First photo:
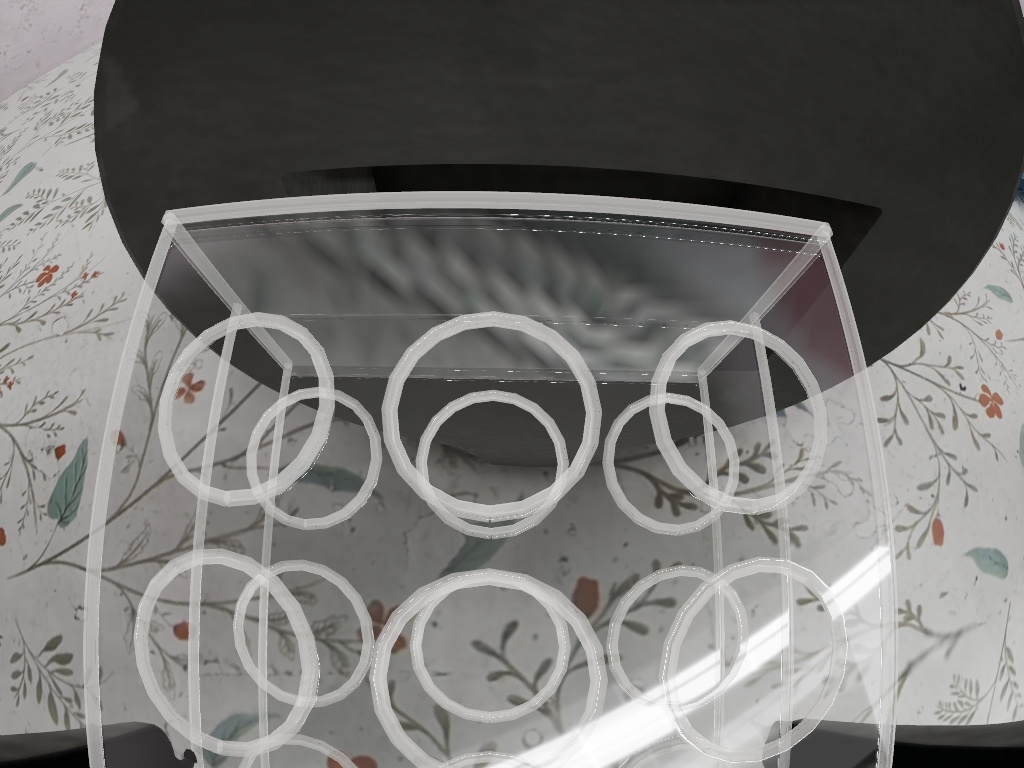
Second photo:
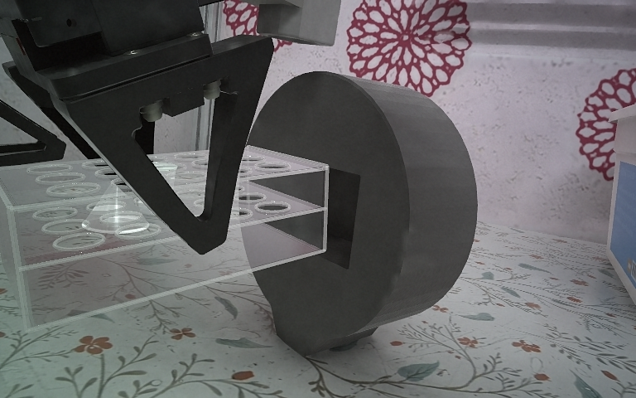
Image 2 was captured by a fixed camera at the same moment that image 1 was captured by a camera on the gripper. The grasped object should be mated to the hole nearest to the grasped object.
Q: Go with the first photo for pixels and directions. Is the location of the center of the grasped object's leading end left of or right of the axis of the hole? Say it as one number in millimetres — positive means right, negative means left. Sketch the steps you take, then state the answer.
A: Leading end at [495, 300], hole at [587, 291]
Gap along the axis ≈ 4.6 mm
Pushed straight in, it lands at [495, 273]
Its miss has a component of 90.5 px left
Scale that way ≈ 7.04 px/mm
Offset = 90.5 / 7.04 = 12.9 mm
Final answer: -12.9

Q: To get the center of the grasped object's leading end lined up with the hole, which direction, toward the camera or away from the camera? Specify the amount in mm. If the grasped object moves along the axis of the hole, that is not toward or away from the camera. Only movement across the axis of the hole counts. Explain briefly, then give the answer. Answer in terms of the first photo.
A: The first photo: leading end at [495, 300], hole at [587, 291]
The second photo: leading end at [284, 193], hole at [304, 205]
Let g be the gap along the axis, d the offset away from the first photo's camera, and s the offset to the right in the first photo
s ≈ -12.9 mm
In the first photo it looks -0.2 mm out along the axis: 0.8 g + 0.59 d + 0.06 s = -0.2
In the second photo it looks -7.1 mm across the axis (down is positive): 0.99 d + 0.15 s = -7.1
Solving: g = 4.6 mm, d = -5.2 mm
Final answer: away, 5.2 mm

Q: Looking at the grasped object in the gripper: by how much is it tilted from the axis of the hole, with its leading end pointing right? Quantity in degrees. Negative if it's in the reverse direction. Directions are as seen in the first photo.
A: +1

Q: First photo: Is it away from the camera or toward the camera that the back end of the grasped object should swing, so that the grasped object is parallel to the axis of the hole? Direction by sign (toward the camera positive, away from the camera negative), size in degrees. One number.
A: +6

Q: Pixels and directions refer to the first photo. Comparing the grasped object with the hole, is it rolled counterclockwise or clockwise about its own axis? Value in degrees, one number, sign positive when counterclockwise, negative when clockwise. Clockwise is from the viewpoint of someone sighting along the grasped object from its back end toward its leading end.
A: 0
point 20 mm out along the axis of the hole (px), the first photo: [598, 418]
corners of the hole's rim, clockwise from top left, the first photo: [279, 173], [885, 209], [757, 371], [358, 366]
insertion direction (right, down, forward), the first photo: [0.00, -0.89, 0.45]
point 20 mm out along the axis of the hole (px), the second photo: [274, 207]
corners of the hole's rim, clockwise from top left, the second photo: [268, 152], [360, 175], [348, 270], [261, 228]
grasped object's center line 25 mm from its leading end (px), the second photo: [244, 200]
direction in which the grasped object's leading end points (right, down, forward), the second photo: [0.78, -0.14, 0.61]
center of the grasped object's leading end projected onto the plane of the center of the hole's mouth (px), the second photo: [290, 193]

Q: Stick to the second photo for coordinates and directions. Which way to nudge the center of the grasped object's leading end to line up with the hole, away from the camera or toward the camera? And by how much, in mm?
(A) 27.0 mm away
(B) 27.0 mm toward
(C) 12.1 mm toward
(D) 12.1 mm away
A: C

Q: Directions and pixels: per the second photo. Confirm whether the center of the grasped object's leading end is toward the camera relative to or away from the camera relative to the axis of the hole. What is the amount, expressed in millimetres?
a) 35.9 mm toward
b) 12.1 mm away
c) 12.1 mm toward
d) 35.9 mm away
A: b

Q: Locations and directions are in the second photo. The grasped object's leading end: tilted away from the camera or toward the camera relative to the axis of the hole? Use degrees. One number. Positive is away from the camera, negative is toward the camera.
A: -2

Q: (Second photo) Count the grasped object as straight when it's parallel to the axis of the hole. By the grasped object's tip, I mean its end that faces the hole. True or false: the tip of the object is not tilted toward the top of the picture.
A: False

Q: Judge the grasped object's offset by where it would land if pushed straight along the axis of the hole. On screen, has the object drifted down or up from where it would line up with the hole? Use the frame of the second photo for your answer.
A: Up

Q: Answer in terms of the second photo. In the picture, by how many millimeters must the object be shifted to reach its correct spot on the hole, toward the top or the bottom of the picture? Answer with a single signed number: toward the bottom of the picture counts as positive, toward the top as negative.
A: +6.8 mm
